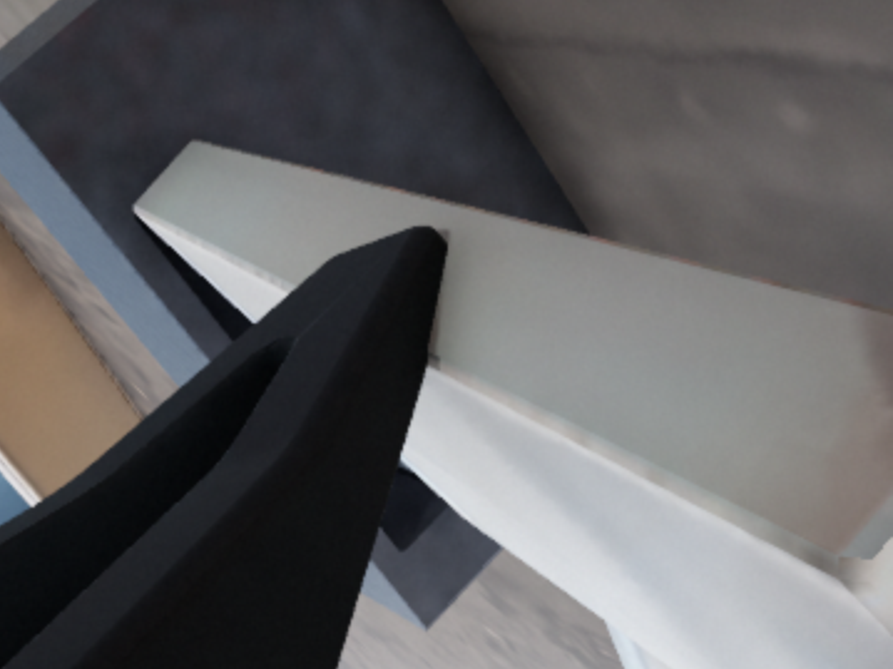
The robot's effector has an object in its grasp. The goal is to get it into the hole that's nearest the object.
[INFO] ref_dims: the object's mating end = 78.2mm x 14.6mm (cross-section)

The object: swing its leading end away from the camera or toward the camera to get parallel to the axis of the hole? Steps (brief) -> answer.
Leading end at [334, 336]
50 mm back along its center line: [471, 411]
If it were straight, that would be at [520, 385]
The difference has a component of 37.4 px toward the camera
At about 6.47 px/mm, that's 37.4 / 6.47 = 5.8 mm
Its rear end leans asin(5.8 / 50) = 7° that way, so its leading end points away from the camera
=> Toward
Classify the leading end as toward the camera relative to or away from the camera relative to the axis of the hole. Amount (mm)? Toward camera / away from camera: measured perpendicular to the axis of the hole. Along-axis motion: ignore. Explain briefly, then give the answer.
Leading end at [334, 336], hole at [307, 364]
Gap along the axis ≈ 11.2 mm
Pushed straight in, it lands at [302, 328]
Its miss has a component of 14.9 px toward the camera
Scale that way ≈ 5.25 px/mm
Offset = 14.9 / 5.25 = 2.8 mm
=> Toward, 2.8 mm
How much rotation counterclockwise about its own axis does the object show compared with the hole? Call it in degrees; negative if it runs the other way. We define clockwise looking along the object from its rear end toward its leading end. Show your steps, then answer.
Across its leading end, its midline runs from [304, 370] to [364, 302]
Matched to the hole, that would run from [300, 366] to [368, 307]
So it's rolled about 8° counterclockwise
=> 8
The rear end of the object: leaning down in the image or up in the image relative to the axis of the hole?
Down
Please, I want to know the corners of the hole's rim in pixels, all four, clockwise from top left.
[131, 214], [202, 150], [460, 493], [401, 554]
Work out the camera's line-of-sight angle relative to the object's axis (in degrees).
23°
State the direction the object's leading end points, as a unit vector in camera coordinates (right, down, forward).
[-0.29, -0.20, 0.94]
